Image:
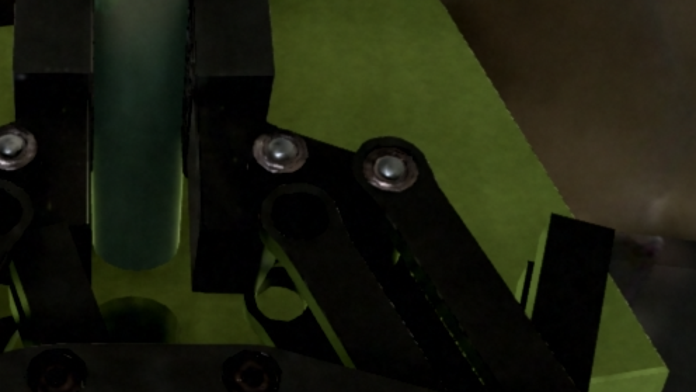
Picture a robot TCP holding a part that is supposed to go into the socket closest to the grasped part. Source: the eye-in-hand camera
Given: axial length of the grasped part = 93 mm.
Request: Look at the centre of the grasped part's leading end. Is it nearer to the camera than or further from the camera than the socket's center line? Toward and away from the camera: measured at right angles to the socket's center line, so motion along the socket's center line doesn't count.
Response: Further
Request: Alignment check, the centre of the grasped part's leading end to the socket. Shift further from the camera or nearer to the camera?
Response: Nearer
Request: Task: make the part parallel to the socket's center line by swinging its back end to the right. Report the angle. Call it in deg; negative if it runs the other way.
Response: 0
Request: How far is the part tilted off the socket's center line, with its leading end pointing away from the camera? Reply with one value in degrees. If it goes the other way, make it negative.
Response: -5
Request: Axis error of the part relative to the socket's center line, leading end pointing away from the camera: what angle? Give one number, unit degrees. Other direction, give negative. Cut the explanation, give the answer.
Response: -5
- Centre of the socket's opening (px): (132, 330)
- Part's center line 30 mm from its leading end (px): (140, 26)
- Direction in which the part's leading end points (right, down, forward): [0.00, 0.78, 0.62]
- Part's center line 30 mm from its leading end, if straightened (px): (141, 41)
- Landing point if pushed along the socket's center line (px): (133, 326)
